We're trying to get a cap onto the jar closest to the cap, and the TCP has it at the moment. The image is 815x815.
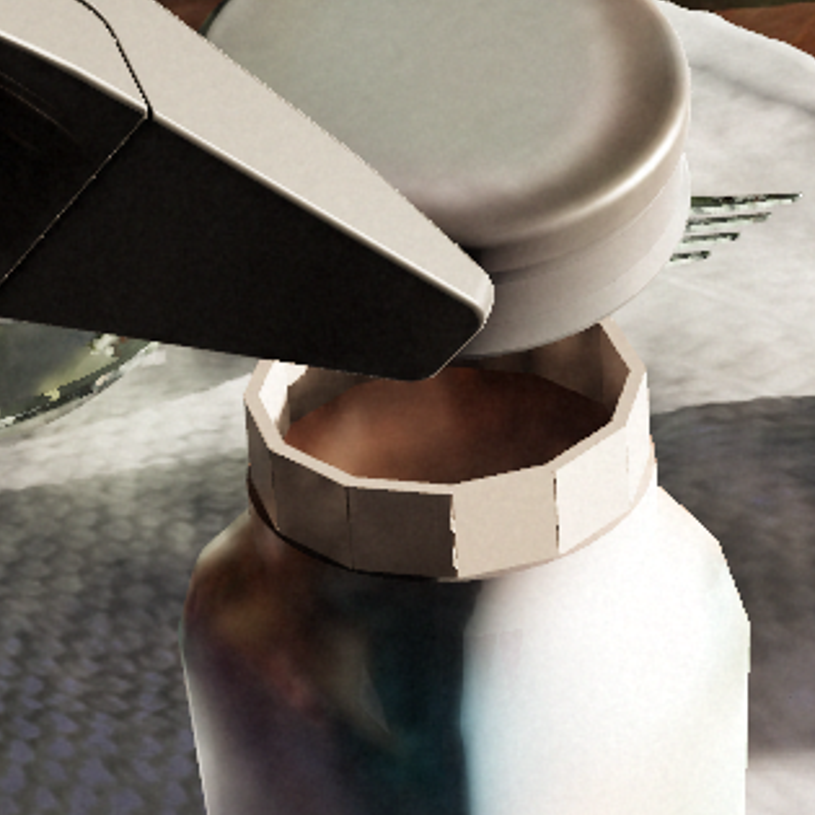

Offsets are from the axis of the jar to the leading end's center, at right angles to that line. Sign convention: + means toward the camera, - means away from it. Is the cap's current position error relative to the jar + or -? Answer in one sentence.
The error is +.
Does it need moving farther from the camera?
Yes.
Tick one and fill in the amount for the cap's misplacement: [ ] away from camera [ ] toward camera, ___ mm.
Toward camera, 19.1 mm
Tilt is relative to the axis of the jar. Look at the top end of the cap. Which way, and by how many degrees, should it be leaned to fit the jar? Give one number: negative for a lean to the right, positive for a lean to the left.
+3°
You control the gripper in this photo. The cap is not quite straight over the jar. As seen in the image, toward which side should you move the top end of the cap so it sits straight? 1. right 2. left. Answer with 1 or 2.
2
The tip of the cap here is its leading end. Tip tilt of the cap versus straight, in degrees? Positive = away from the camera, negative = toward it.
+11°
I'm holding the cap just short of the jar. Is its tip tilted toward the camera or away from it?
Away from the camera.
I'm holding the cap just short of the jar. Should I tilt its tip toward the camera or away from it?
Toward the camera.
